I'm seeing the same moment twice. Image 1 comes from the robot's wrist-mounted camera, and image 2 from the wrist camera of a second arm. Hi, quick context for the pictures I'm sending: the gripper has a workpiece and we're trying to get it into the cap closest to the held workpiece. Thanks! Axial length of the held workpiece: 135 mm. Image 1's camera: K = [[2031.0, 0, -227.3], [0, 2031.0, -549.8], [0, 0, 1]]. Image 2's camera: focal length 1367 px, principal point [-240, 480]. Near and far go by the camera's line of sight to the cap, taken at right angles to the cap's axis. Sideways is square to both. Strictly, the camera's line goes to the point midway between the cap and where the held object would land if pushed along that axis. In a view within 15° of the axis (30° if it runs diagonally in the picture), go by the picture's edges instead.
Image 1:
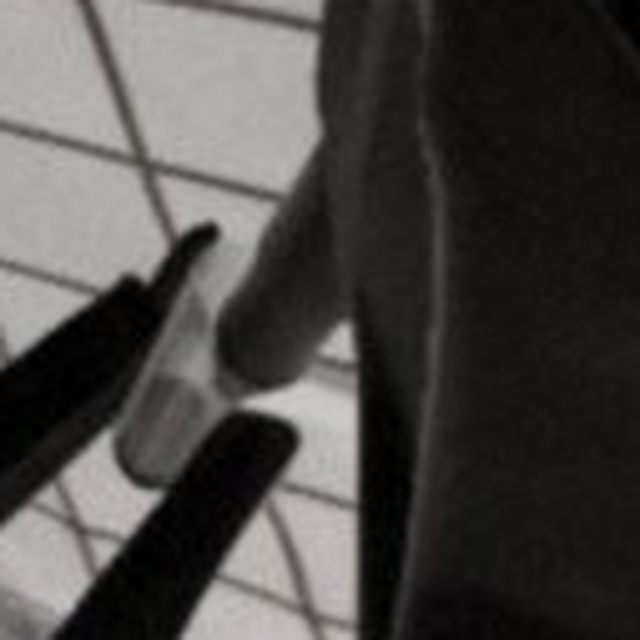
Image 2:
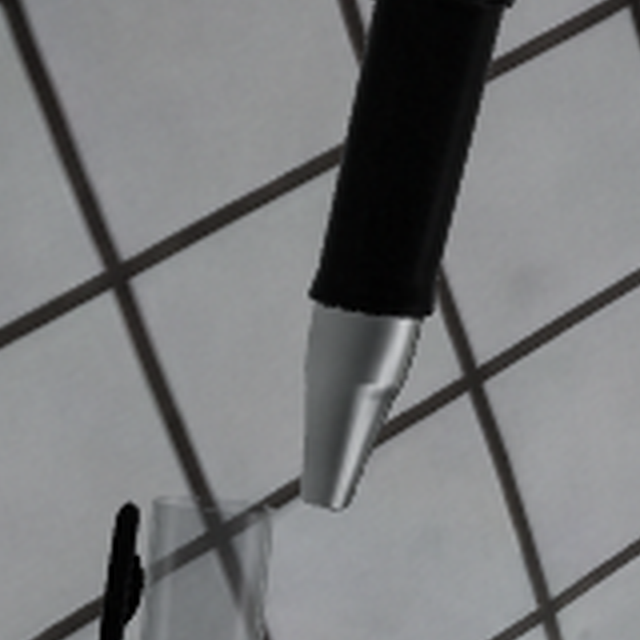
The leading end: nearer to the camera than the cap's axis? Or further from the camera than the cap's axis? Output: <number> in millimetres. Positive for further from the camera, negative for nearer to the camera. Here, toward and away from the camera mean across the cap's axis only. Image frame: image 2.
-6

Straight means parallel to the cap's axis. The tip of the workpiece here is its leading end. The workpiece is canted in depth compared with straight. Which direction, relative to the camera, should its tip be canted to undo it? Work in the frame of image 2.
Toward the camera

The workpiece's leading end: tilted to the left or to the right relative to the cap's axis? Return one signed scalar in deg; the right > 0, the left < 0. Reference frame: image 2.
-6

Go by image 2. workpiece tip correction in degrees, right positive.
6
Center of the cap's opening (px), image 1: [241, 287]
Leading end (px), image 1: [232, 383]
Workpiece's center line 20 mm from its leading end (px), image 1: [273, 324]
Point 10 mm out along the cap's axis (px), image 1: [266, 242]
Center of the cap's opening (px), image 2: [212, 503]
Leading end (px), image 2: [323, 505]
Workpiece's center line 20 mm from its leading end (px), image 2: [383, 243]
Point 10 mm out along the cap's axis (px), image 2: [223, 383]
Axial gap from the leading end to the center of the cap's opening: 1 mm
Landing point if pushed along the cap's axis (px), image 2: [322, 522]
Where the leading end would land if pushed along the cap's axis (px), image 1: [229, 388]
